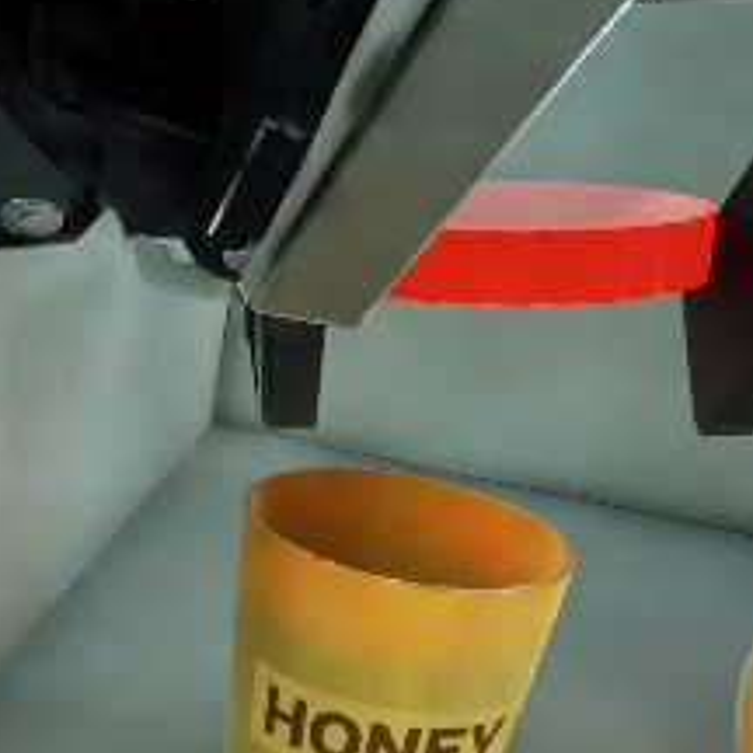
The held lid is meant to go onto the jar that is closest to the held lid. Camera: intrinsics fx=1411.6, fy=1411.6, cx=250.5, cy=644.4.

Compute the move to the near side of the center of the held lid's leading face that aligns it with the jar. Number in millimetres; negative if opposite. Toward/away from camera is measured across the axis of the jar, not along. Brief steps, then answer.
Lower end at (496, 268), jar at (408, 523)
Gap along the axis ≈ 35.3 mm
Pushed straight on, it lands at (435, 538)
Its miss has a component of 9.1 px to the near side
Scale that way ≈ 2.46 px/mm
Offset = 9.1 / 2.46 = 3.7 mm
Final answer: -3.7
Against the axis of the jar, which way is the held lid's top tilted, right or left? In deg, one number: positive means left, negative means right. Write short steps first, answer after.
Lower end at (496, 268)
10 mm back along its center line: (501, 182)
If it were straight, that would be at (515, 183)
The difference has a component of 13.8 px left
At about 8.52 px/mm, that's 13.8 / 8.52 = 1.6 mm
Its top leans asin(1.6 / 10) = 9° that way, so its lower end points right
Final answer: 9
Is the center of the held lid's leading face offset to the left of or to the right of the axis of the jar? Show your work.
Lower end at (496, 268), jar at (408, 523)
Gap along the axis ≈ 35.3 mm
Pushed straight on, it lands at (435, 538)
Its miss has a component of 30.2 px right
Scale that way ≈ 7.56 px/mm
Offset = 30.2 / 7.56 = 4.0 mm
Final answer: right
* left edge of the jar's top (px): (244, 489)
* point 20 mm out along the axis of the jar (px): (439, 378)
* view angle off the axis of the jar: 71°
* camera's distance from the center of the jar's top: 19.1 cm
